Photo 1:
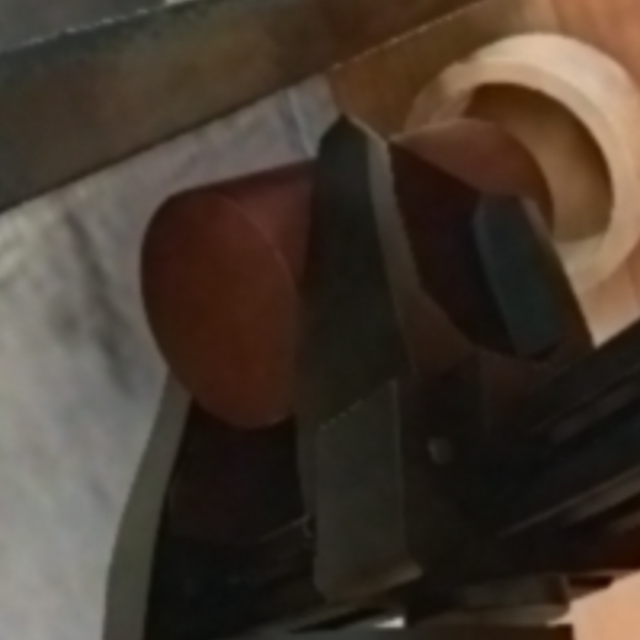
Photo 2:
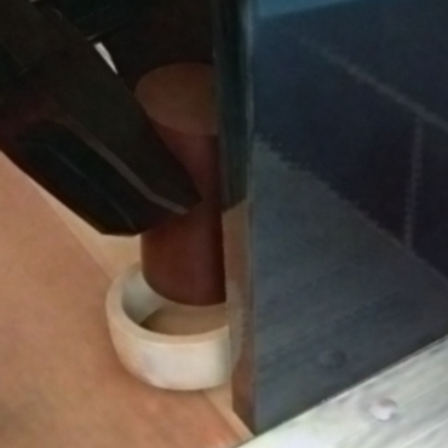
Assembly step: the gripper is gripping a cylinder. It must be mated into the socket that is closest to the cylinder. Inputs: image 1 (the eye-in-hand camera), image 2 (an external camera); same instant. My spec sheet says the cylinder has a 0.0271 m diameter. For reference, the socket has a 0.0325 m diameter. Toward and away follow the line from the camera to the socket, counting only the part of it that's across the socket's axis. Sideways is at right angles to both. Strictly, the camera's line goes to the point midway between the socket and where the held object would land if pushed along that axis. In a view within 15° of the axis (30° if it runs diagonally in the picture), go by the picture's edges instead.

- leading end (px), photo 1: (474, 208)
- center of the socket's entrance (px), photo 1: (509, 187)
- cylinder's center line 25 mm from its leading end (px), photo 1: (367, 252)
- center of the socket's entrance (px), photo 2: (189, 291)
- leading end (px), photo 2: (198, 268)
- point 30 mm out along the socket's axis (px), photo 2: (174, 192)
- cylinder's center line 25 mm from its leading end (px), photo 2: (201, 192)
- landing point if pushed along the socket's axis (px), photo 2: (200, 286)
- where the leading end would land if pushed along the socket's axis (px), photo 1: (492, 193)
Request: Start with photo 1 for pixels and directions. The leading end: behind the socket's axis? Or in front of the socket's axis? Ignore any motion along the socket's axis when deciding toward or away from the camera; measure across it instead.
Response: behind
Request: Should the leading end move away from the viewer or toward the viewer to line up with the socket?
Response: toward
